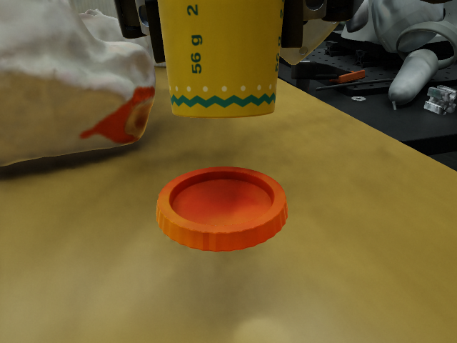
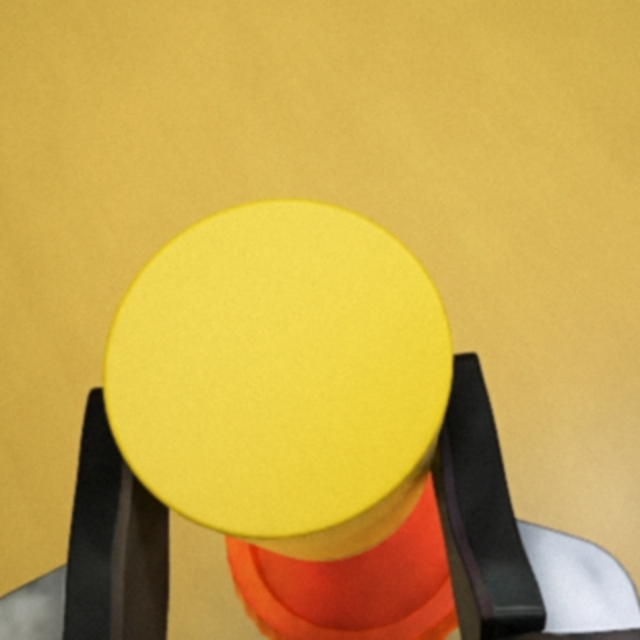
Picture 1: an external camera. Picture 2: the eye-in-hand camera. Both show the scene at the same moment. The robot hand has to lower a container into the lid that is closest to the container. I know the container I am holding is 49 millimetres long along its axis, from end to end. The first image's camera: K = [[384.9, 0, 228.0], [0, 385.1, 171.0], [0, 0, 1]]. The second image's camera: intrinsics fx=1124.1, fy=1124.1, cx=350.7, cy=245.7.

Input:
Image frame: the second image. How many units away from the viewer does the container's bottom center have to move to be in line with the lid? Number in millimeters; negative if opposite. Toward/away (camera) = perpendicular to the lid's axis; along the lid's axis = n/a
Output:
0.5
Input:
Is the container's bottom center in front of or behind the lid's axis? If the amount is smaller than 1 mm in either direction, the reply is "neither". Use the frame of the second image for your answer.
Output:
neither
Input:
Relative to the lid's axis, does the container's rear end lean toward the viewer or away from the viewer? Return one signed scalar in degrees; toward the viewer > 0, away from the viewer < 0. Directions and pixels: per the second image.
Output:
12.3
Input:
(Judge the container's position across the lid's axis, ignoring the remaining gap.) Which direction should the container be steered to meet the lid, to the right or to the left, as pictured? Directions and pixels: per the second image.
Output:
It should be steered to the right.
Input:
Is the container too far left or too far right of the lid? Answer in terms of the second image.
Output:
left
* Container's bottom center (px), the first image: (223,112)
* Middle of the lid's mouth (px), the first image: (221,194)
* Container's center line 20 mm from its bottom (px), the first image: (222,50)
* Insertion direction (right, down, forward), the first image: [0.02, 0.89, 0.46]
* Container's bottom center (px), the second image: (322,449)
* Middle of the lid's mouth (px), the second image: (354,519)
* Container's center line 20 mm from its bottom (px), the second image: (306,418)
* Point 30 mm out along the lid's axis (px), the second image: (332,449)
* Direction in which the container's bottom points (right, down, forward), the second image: [0.09, 0.39, 0.92]
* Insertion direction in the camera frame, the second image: [0.12, 0.57, 0.81]
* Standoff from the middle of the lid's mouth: 32.0 mm
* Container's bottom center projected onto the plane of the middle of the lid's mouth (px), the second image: (347,524)
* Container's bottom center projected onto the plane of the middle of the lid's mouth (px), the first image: (225,193)
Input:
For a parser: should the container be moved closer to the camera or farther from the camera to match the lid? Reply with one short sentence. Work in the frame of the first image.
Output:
It should be moved closer to the camera.
